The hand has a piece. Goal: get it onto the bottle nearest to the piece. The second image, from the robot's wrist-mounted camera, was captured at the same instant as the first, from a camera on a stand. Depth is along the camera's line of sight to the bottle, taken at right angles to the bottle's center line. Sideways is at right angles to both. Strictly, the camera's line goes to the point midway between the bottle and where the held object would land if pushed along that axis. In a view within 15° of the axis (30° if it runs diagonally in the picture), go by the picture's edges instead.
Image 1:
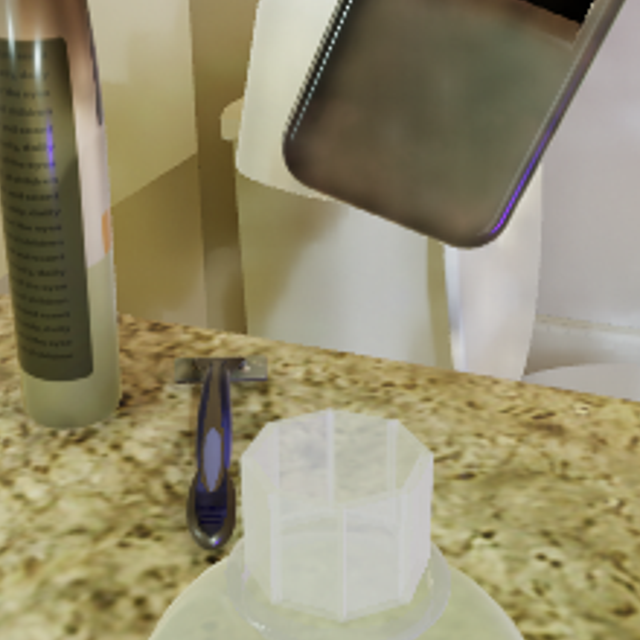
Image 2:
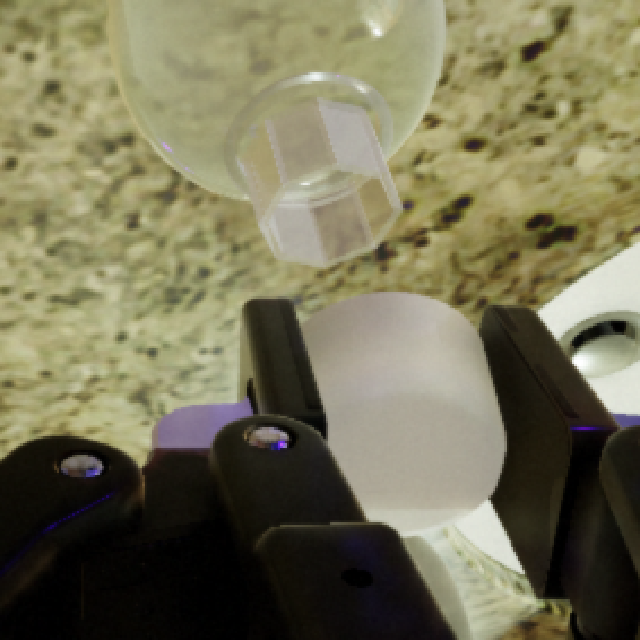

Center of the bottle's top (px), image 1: (335,455)
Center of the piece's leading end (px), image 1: (365,181)
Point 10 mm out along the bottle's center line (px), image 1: (335,381)
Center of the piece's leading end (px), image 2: (379,371)
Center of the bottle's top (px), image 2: (331,217)
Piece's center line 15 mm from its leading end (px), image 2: (393,449)
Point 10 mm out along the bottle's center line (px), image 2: (345,263)
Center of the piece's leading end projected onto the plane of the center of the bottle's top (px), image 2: (327,203)
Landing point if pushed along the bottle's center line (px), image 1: (361,451)

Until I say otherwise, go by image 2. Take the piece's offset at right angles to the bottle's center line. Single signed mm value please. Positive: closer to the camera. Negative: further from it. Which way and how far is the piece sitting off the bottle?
3

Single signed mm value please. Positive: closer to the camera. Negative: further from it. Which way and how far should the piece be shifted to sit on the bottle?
-3

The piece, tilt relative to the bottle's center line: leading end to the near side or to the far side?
Far side

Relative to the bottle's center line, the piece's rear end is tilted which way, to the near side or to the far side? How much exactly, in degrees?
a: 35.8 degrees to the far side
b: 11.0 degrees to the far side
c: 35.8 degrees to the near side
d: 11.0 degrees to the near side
d

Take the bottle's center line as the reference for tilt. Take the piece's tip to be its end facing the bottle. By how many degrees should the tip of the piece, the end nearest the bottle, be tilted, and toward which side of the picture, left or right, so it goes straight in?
4.8° to the left

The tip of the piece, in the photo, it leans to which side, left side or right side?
right
